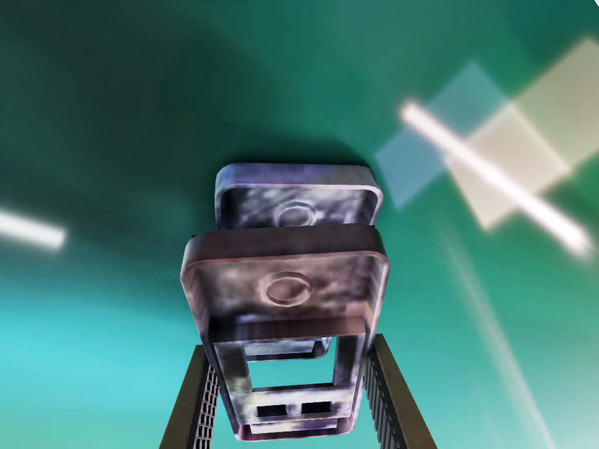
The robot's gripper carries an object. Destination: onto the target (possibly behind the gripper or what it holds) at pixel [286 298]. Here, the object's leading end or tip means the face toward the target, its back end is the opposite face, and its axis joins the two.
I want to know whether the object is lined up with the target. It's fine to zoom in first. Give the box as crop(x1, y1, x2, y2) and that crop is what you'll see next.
crop(100, 50, 470, 420)
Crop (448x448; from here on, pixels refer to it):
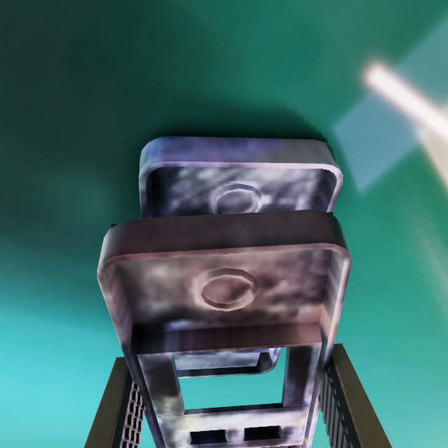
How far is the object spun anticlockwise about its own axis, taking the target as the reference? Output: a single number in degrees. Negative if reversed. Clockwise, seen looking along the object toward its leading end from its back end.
7
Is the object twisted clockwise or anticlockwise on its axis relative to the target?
Anticlockwise
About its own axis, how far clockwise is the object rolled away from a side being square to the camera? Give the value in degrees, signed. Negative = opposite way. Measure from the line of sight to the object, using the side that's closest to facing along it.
0
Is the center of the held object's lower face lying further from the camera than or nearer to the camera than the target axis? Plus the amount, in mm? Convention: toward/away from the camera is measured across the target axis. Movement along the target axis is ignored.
Nearer, 2.7 mm
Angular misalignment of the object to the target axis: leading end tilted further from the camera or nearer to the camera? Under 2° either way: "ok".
Further
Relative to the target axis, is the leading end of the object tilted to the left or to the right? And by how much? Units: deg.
Right, 2°
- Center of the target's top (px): (225, 300)
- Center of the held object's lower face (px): (230, 358)
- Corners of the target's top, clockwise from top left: (136, 161), (351, 165), (273, 375), (150, 382)
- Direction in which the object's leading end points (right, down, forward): [-0.07, -0.68, 0.73]
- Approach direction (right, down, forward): [-0.11, -0.73, 0.67]
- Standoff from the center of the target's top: 23.4 mm
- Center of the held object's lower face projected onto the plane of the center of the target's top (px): (224, 296)
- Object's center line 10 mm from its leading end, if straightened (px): (233, 389)
